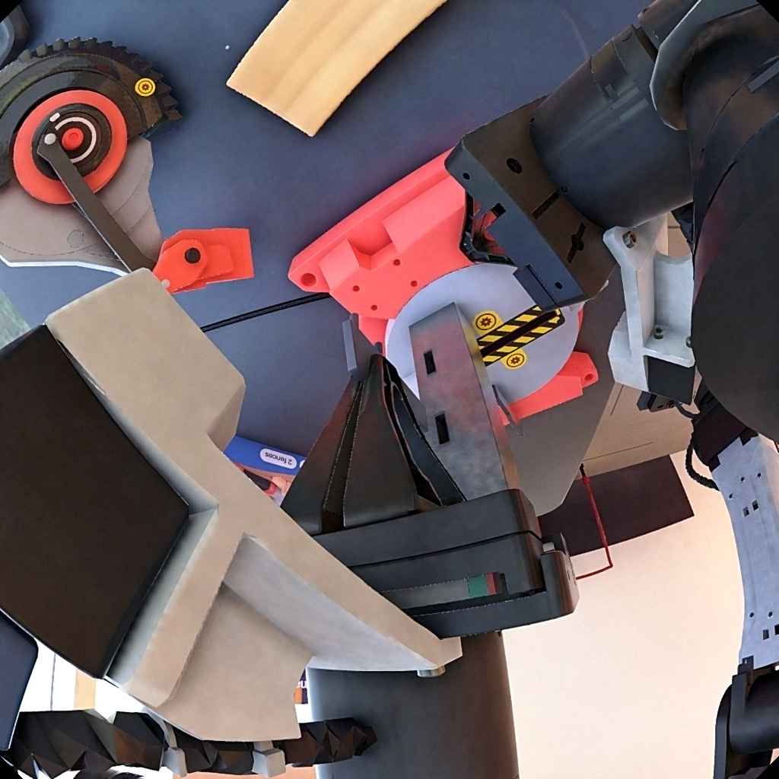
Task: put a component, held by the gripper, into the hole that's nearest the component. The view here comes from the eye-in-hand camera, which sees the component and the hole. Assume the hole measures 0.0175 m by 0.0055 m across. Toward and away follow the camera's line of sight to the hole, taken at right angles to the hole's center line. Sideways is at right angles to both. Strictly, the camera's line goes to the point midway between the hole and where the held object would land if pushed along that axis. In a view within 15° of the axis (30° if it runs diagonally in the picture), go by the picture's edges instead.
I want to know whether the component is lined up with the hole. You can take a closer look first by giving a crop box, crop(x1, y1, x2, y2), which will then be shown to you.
crop(390, 370, 490, 470)
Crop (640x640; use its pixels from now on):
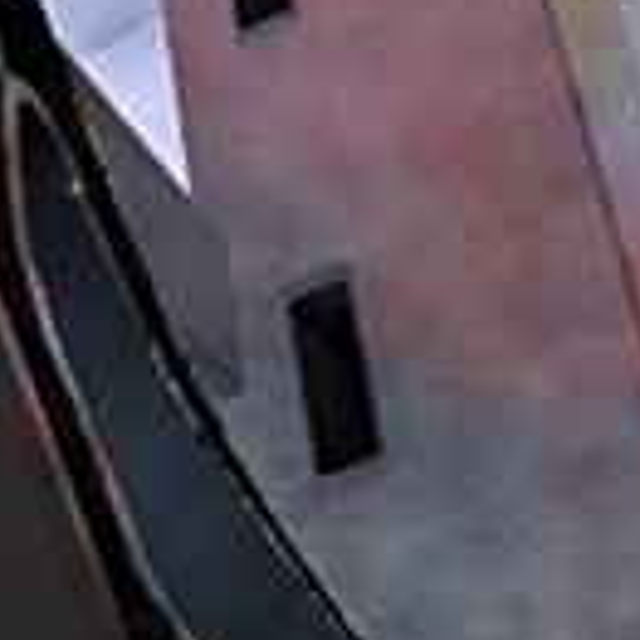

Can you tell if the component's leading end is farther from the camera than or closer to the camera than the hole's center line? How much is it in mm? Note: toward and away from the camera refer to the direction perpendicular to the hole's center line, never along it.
2.2 mm farther

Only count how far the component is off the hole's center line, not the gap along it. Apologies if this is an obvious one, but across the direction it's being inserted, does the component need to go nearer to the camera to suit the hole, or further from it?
nearer

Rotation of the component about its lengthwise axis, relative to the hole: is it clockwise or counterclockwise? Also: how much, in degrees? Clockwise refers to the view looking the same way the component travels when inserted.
1° clockwise

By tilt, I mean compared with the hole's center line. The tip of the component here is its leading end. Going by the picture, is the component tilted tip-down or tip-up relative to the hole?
tip-down

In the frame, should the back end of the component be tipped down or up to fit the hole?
down

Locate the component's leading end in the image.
(215, 323)

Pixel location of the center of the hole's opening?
(332, 375)

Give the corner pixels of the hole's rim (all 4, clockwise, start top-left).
(287, 301), (346, 275), (380, 454), (317, 480)

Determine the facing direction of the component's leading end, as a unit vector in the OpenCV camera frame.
[0.49, 0.53, 0.69]

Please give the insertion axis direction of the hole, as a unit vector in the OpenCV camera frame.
[0.56, 0.52, 0.64]

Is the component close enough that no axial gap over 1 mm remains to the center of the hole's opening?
no

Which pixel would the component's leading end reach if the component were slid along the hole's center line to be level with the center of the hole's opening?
(288, 391)

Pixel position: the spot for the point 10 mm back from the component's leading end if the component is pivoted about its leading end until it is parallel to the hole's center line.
(147, 260)
